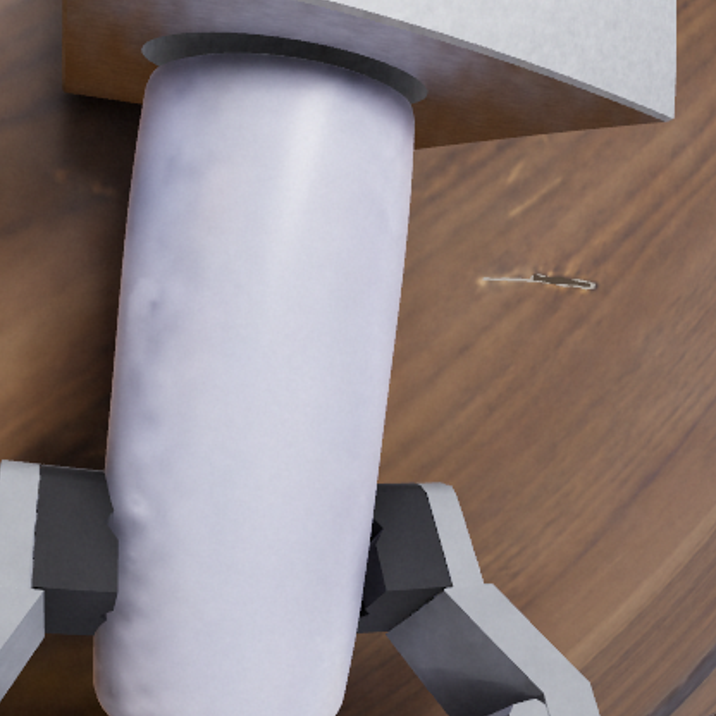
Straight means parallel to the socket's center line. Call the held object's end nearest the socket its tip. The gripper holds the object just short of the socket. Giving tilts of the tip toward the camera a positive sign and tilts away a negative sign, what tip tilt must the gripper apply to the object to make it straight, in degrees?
+6°

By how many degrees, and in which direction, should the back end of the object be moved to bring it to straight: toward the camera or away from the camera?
6°, away from the camera

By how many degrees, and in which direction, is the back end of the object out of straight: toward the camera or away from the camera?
6°, toward the camera

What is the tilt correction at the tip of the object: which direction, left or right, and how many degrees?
Right, 2°
